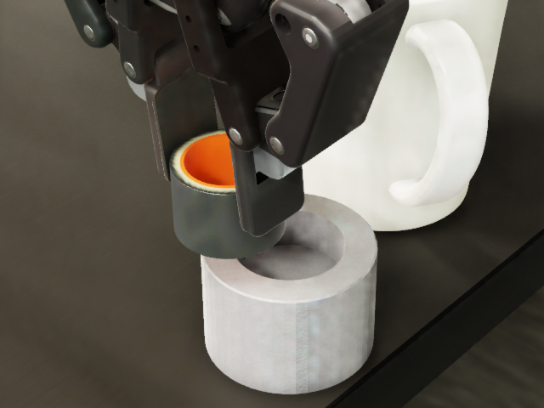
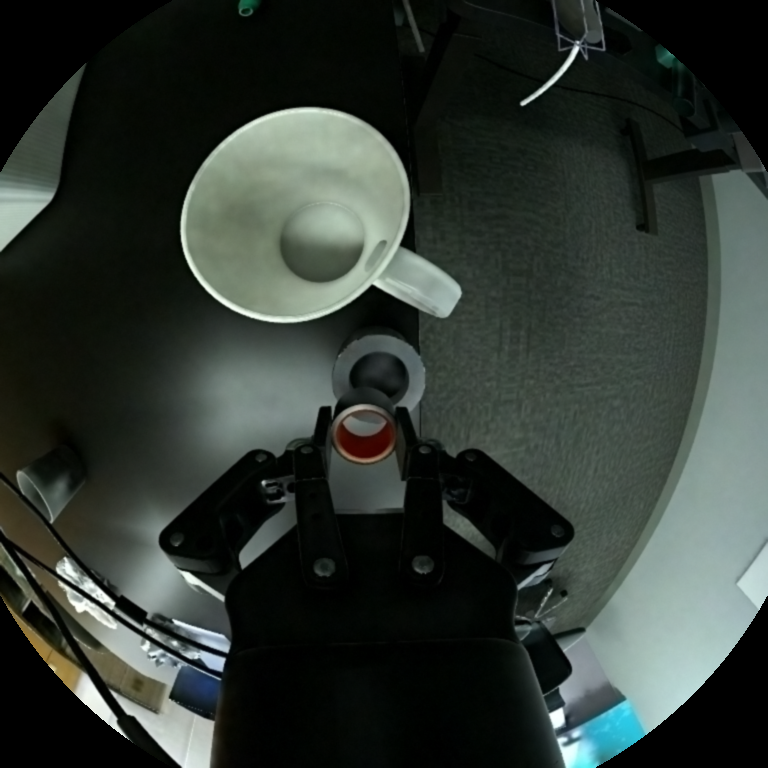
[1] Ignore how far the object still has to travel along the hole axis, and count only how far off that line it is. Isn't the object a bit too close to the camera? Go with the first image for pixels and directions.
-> Yes
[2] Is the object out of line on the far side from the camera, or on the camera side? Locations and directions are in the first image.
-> On the camera side, 5 mm.
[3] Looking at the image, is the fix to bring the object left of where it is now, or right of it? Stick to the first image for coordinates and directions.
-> The fix is to bring it right.
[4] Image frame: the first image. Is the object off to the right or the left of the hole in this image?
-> The left
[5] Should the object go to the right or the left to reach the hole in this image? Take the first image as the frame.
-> The right
